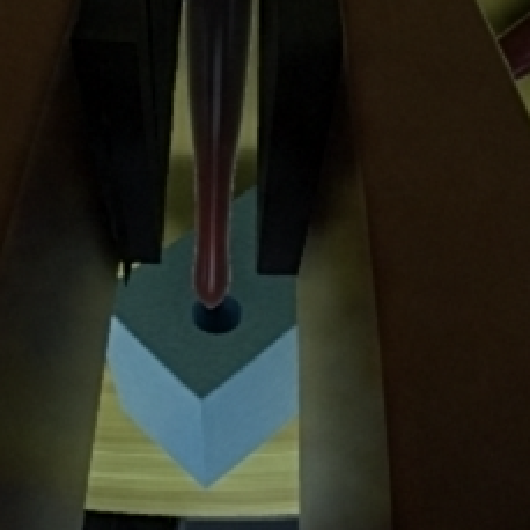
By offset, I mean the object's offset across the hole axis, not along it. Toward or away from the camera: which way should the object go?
Away from the camera

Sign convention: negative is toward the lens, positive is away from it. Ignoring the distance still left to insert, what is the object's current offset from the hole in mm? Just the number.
-9.0

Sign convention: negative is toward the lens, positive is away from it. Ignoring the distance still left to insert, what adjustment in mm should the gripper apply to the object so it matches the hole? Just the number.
9.0

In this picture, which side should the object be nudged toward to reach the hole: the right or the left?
It should be nudged toward the right.

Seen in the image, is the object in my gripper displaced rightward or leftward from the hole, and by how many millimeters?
Leftward, 1.0 mm

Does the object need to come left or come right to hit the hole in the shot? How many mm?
Right, 1.0 mm

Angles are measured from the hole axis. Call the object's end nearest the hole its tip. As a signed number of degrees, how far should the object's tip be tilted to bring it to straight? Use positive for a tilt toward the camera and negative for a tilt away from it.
-3.0°
